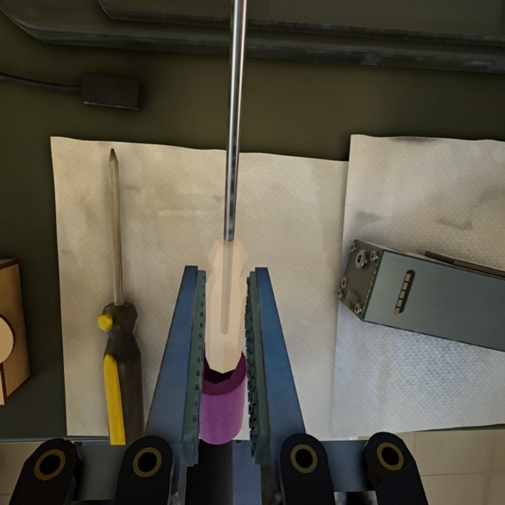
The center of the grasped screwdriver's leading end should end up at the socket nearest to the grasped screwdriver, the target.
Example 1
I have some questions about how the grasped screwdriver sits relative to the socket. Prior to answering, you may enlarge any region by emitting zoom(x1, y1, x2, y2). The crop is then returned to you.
zoom(140, 270, 280, 410)
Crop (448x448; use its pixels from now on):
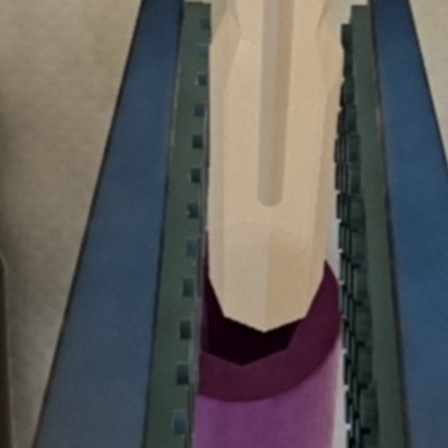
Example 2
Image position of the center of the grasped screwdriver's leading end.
(265, 284)
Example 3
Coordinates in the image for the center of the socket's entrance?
(244, 307)
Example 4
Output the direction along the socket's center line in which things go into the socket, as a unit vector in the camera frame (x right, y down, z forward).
[-0.05, 0.72, 0.69]
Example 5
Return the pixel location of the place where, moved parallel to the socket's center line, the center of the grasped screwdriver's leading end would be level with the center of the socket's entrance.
(265, 310)
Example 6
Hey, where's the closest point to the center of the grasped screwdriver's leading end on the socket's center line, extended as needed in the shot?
(243, 281)
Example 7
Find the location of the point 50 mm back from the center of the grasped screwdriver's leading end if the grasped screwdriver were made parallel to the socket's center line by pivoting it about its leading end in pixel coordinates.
(263, 56)
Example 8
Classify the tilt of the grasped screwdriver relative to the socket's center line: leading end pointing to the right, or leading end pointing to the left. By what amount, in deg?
left, 2°
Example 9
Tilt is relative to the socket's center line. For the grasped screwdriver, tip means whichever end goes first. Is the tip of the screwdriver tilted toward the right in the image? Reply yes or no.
no
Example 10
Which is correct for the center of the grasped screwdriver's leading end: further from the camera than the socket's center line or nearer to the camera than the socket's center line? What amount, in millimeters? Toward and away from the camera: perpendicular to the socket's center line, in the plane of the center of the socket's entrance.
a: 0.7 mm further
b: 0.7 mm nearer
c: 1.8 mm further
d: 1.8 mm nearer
b
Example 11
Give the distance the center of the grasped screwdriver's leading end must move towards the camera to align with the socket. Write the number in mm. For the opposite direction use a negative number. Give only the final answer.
-0.7
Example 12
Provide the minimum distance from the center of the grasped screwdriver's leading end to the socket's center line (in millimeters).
3.3 mm
